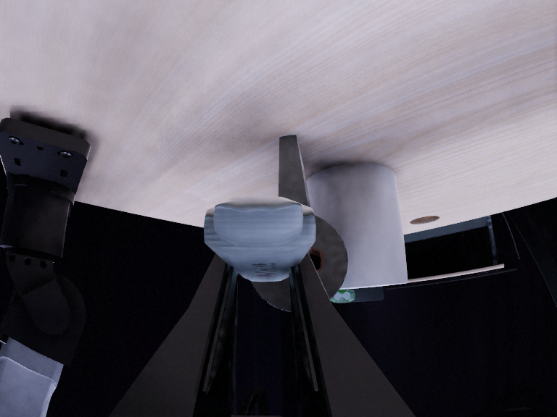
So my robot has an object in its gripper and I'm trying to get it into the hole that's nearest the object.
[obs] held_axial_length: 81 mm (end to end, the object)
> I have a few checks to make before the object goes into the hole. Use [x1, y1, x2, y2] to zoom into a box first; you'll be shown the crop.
[80, 140, 340, 400]
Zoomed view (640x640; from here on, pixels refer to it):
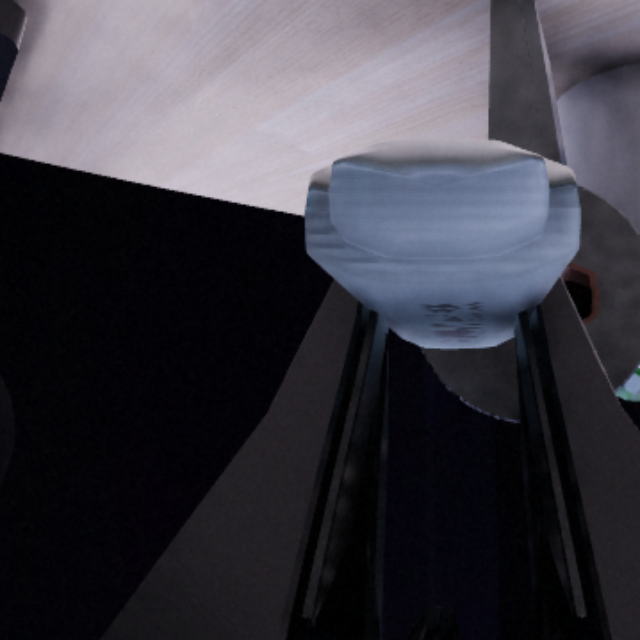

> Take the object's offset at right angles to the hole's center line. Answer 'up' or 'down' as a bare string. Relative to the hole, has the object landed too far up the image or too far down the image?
down

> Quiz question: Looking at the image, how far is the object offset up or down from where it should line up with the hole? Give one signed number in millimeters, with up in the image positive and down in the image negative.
-5.5 mm

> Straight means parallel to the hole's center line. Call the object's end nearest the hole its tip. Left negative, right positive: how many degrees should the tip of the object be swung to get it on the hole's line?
12°

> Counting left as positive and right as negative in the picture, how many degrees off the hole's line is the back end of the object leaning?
-12°

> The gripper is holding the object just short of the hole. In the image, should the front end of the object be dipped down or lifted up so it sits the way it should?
up

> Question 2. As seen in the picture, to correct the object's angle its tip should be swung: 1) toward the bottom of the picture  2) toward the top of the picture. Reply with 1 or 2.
2
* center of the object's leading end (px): (458, 315)
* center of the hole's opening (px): (532, 298)
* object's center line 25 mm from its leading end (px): (454, 295)
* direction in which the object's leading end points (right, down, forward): [-0.02, 0.34, 0.94]

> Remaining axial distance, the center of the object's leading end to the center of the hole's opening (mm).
Can't tell exactly from nearly end-on: probably 13 to 29 mm. A side view would settle it.
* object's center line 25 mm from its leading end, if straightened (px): (423, 302)
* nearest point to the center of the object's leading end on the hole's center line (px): (520, 287)
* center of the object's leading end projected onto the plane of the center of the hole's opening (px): (478, 323)
